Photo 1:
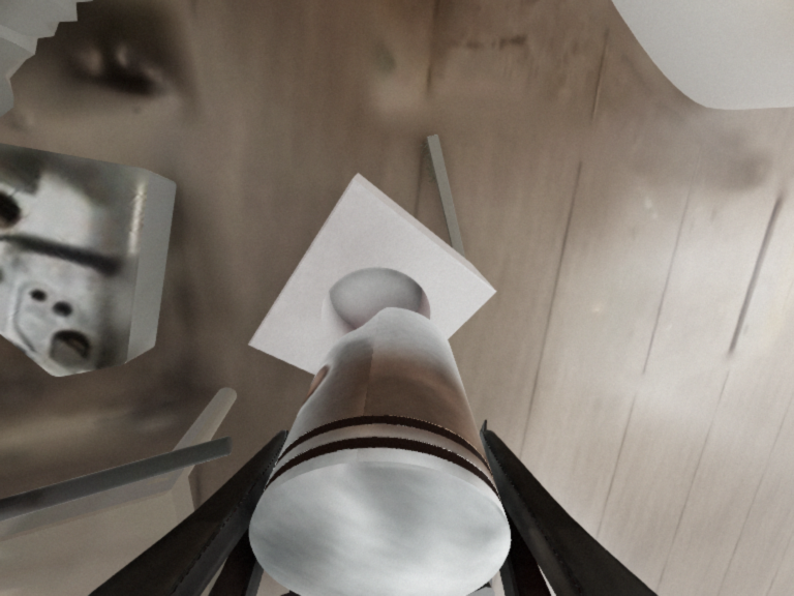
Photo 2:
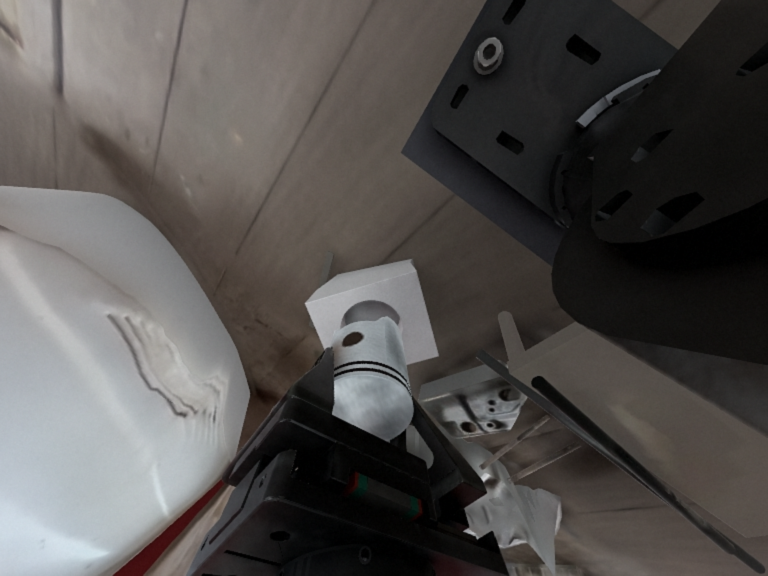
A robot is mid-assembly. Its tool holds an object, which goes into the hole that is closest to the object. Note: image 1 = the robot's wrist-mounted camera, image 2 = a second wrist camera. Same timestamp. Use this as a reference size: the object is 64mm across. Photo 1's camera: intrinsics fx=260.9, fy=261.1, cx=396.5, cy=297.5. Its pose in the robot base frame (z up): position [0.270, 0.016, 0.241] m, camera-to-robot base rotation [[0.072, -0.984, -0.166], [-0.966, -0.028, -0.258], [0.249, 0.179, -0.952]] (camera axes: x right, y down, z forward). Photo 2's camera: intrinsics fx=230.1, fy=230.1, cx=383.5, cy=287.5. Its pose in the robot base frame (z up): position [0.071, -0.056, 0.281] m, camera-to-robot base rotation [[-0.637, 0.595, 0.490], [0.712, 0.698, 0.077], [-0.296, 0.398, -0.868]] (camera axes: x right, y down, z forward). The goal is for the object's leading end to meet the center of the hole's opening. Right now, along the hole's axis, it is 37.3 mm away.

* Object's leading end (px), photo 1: [389, 364]
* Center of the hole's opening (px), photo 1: [376, 318]
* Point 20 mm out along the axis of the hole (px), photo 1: [377, 337]
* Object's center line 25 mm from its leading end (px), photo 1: [387, 400]
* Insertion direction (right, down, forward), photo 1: [-0.08, -0.48, 0.88]
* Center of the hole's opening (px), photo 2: [371, 329]
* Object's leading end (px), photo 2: [367, 341]
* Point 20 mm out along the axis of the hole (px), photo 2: [370, 338]
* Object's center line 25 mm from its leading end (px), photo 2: [366, 359]
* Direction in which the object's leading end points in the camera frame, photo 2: [-0.03, -0.41, 0.91]
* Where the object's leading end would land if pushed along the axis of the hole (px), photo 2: [369, 323]
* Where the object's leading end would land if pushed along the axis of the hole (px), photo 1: [386, 323]

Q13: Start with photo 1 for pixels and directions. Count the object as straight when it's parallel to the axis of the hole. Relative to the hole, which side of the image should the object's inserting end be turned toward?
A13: Left

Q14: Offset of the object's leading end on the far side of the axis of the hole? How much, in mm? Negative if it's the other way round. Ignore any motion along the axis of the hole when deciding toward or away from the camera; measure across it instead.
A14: +4.2

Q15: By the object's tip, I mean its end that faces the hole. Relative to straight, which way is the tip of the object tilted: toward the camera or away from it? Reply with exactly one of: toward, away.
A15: away
